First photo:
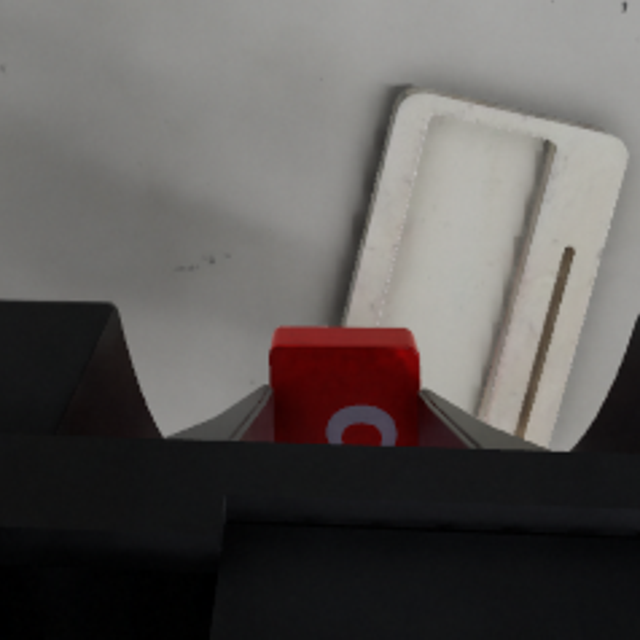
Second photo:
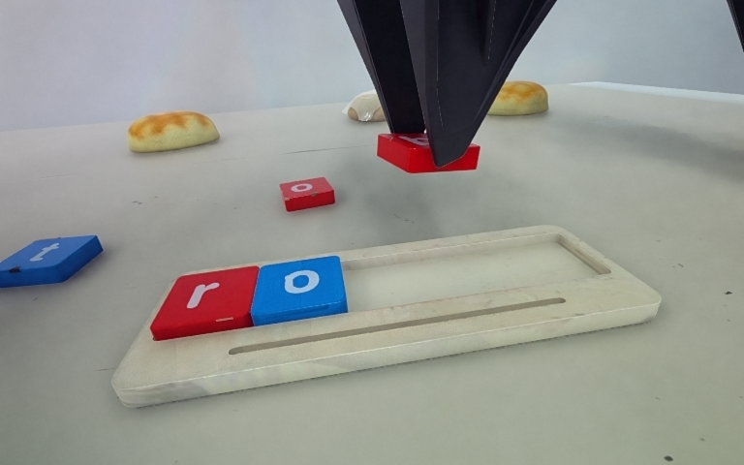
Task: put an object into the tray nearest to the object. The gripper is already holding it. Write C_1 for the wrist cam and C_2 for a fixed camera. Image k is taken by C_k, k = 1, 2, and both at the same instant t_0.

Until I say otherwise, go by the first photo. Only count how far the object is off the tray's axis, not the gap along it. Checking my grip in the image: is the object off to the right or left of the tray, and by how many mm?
Left, 28.4 mm

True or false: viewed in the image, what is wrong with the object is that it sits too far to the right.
False

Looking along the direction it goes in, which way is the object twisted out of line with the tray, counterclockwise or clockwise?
It's twisted 14.0° counterclockwise out of line.

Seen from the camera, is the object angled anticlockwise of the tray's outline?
Yes

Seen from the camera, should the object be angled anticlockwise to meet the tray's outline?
No

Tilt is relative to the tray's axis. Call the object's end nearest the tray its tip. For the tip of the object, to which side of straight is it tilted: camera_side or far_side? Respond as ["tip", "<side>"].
["tip", "far_side"]
